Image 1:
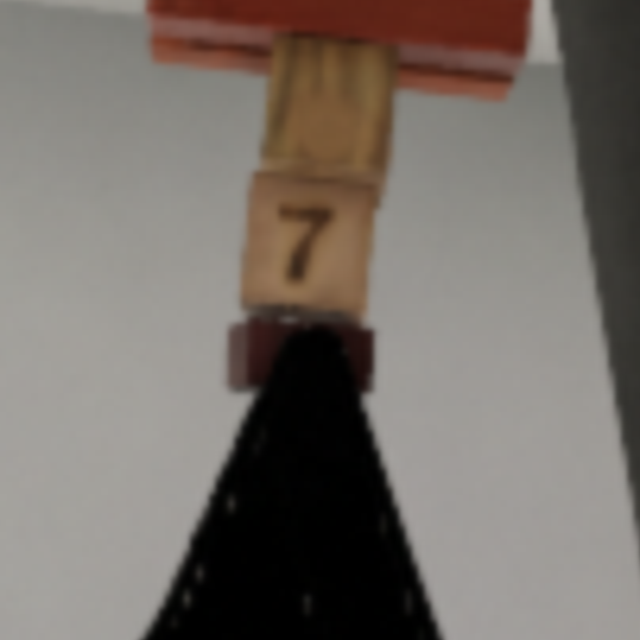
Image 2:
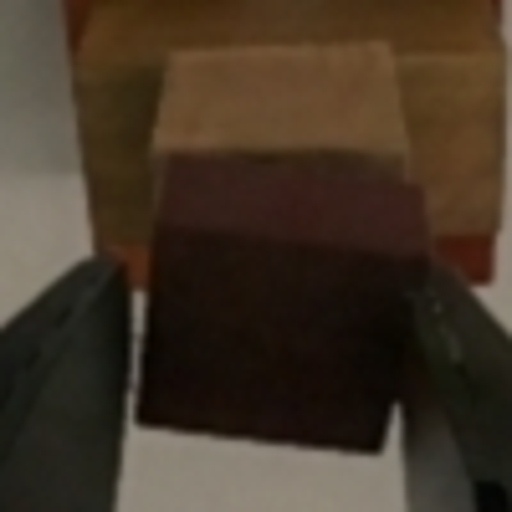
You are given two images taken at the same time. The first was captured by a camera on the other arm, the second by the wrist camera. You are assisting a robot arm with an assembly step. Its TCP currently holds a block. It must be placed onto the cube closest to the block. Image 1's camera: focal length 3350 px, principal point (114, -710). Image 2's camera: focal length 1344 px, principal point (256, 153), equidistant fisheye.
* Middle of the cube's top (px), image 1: (301, 315)
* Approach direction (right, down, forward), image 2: [0.03, -0.48, 0.88]
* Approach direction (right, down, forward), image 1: [0.12, -0.92, 0.37]
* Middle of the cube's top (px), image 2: (284, 259)
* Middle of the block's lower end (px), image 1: (300, 325)
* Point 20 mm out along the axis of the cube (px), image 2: (282, 362)
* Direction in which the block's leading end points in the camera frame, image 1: [0.07, -0.93, 0.36]
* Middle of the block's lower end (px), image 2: (279, 270)
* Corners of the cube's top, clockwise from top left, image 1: (238, 301), (366, 316), (363, 328), (239, 313)
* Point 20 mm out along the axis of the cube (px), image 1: (293, 404)

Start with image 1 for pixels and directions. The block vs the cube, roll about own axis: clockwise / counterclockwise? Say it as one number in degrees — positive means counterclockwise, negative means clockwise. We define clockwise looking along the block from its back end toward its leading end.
-11

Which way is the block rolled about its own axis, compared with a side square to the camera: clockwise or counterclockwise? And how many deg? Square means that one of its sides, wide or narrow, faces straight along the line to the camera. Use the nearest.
11 degrees clockwise
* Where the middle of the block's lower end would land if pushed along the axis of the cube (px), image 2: (279, 259)

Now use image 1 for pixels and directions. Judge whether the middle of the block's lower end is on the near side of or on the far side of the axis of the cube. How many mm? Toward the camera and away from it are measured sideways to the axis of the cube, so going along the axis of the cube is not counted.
0.6 mm to the far side

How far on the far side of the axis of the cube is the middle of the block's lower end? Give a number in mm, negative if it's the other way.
0.6
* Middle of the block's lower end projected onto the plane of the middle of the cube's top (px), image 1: (301, 315)
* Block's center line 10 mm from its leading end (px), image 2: (276, 323)

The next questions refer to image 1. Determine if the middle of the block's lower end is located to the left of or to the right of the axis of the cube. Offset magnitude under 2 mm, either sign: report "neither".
neither

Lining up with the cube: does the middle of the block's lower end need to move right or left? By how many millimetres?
0.0 mm
